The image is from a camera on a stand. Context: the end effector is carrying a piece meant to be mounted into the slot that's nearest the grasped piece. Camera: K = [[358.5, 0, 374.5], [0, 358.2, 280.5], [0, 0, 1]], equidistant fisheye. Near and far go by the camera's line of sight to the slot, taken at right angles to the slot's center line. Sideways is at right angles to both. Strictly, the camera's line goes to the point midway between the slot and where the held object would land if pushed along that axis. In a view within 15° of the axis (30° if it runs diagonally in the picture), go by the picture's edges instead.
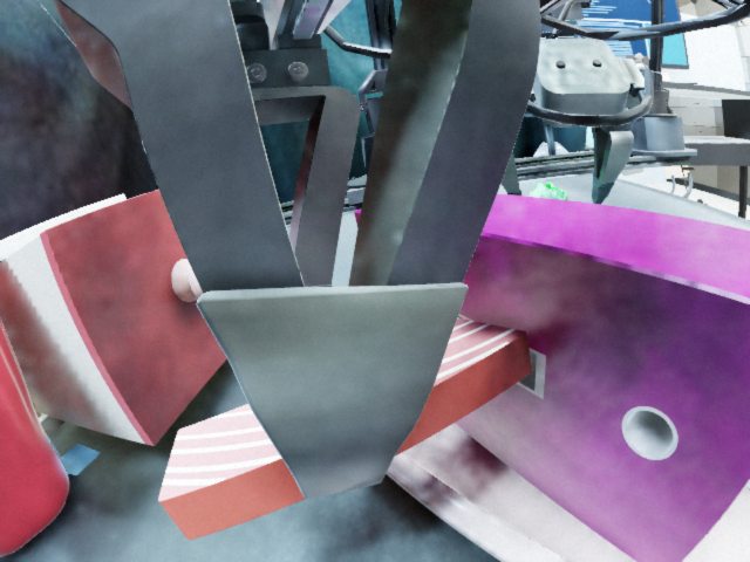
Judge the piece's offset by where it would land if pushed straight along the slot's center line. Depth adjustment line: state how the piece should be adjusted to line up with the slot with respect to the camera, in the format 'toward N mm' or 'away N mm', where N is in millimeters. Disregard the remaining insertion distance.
away 1.5 mm

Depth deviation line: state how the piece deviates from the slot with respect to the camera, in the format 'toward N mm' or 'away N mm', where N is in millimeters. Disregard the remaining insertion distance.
toward 1.5 mm

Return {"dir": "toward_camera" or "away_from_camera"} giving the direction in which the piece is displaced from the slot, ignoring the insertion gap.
{"dir": "toward_camera"}

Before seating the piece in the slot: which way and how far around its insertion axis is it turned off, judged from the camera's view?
counterclockwise 13°

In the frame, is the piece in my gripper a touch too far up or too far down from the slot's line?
up

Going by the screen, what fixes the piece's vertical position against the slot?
Bring it lower
